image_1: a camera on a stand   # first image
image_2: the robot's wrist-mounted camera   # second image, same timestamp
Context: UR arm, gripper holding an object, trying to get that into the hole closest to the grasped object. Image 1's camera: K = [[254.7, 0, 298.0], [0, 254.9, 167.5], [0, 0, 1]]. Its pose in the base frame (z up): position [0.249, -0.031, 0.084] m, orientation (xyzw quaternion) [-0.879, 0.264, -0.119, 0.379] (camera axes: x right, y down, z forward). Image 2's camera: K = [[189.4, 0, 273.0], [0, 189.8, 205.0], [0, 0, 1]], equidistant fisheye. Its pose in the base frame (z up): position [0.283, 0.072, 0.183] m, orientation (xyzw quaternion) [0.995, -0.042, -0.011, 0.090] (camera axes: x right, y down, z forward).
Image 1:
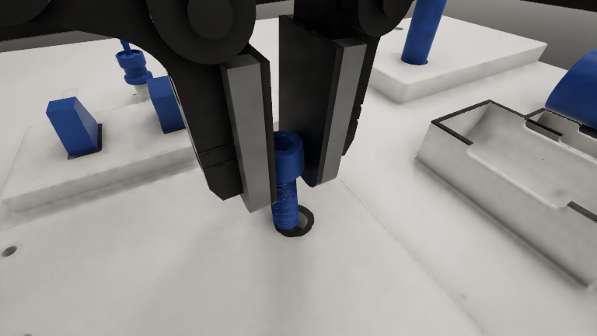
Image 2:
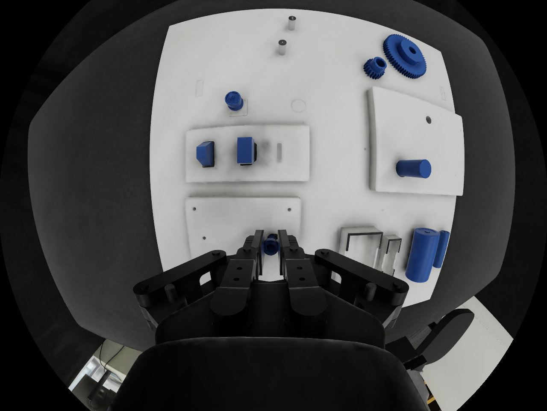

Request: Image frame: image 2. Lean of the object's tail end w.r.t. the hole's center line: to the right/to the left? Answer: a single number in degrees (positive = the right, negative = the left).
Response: 1
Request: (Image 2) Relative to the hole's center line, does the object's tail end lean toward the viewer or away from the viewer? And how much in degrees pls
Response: toward, 6 degrees
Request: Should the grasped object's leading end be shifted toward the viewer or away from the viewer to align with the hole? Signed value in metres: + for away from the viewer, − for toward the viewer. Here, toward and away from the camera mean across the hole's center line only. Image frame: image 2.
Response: 0.0008
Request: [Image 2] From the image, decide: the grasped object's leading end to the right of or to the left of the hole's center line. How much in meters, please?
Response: left, 0.0023 m
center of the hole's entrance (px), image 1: (293, 219)
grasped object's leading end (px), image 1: (286, 219)
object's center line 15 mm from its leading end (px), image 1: (282, 183)
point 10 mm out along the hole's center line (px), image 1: (293, 199)
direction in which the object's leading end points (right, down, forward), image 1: [0.03, 0.79, 0.61]
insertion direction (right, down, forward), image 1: [-0.01, 0.73, 0.68]
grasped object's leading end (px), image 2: (271, 239)
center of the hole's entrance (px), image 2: (273, 239)
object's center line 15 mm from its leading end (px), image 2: (271, 243)
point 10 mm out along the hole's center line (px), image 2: (273, 243)
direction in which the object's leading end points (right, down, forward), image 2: [0.00, -0.07, 1.00]
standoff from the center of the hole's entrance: 0.0006 m
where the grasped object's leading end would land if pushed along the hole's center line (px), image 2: (271, 239)
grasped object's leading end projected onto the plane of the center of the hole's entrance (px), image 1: (286, 220)
